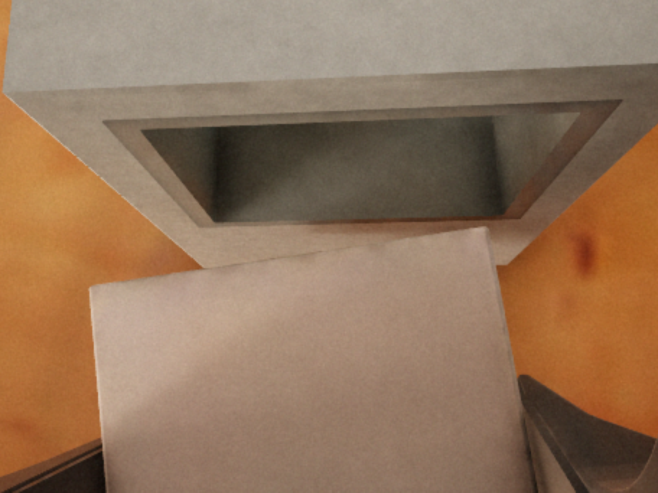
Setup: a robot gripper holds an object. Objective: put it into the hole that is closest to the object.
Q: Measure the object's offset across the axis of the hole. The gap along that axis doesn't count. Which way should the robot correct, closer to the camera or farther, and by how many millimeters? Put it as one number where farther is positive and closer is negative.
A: -5.3 mm
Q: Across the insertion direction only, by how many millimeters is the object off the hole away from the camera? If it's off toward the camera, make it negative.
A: +5.3 mm
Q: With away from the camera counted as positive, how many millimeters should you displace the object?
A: -5.3 mm
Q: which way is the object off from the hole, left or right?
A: left
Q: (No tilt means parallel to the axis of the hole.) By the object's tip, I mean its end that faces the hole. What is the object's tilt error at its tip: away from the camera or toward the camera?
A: The tip is off by 7° toward the camera.
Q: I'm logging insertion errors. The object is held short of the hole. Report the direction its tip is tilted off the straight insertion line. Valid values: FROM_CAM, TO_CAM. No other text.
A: TO_CAM
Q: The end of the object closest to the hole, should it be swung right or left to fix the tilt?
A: It should be swung right.
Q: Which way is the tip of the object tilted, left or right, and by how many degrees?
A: Left, 7 degrees
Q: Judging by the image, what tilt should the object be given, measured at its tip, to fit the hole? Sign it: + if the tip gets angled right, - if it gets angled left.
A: 7°
